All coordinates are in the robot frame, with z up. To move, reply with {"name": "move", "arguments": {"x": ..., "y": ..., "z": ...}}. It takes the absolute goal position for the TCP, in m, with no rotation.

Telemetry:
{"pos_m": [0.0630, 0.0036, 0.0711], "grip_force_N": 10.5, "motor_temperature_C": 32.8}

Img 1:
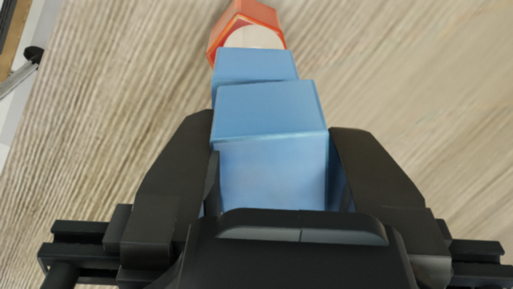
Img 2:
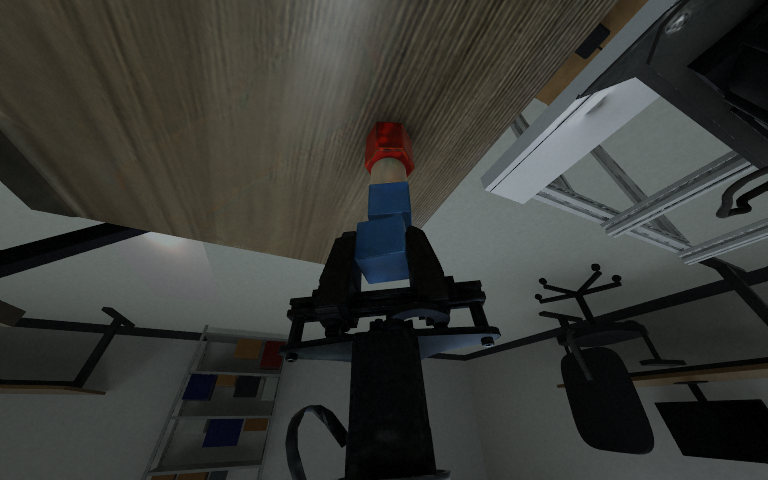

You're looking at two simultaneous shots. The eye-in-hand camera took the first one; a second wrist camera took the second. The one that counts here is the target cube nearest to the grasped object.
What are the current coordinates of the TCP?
[0.0630, 0.0036, 0.0711]
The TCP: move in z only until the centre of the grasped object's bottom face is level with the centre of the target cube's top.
{"name": "move", "arguments": {"x": 0.0630, "y": 0.0036, "z": 0.0674}}
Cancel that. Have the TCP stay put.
{"name": "move", "arguments": {"x": 0.0630, "y": 0.0036, "z": 0.0711}}
